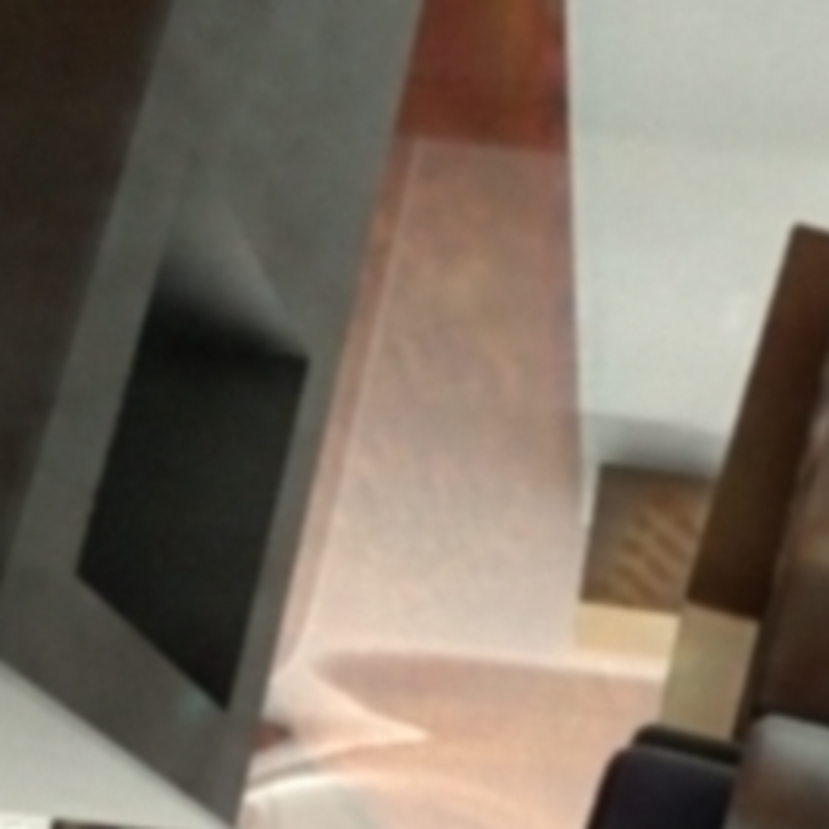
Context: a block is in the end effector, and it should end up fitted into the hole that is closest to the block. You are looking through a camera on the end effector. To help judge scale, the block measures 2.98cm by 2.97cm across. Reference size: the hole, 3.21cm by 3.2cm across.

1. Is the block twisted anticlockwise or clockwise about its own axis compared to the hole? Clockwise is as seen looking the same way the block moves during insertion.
Clockwise
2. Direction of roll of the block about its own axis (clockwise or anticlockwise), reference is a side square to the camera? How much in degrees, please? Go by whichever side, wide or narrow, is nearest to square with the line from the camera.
Clockwise, 26°
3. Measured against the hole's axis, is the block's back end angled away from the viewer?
Yes
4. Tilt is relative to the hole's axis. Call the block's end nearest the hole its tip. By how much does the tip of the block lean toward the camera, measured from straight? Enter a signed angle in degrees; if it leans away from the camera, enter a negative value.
3°
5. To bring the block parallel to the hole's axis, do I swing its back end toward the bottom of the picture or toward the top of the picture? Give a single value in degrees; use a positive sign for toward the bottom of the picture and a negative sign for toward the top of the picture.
-10
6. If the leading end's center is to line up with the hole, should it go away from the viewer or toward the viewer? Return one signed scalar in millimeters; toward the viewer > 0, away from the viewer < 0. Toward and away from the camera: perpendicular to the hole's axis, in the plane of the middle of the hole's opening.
1.7
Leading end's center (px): [719, 495]
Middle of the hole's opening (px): [211, 447]
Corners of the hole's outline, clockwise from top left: [192, 142], [310, 358], [227, 715], [72, 572]
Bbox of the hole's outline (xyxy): [72, 142, 310, 715]
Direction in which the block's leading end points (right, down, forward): [-0.96, -0.27, 0.04]
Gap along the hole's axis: 37.9 mm
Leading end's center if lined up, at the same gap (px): [717, 493]
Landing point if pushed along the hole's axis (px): [219, 450]
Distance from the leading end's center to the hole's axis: 1.7 mm
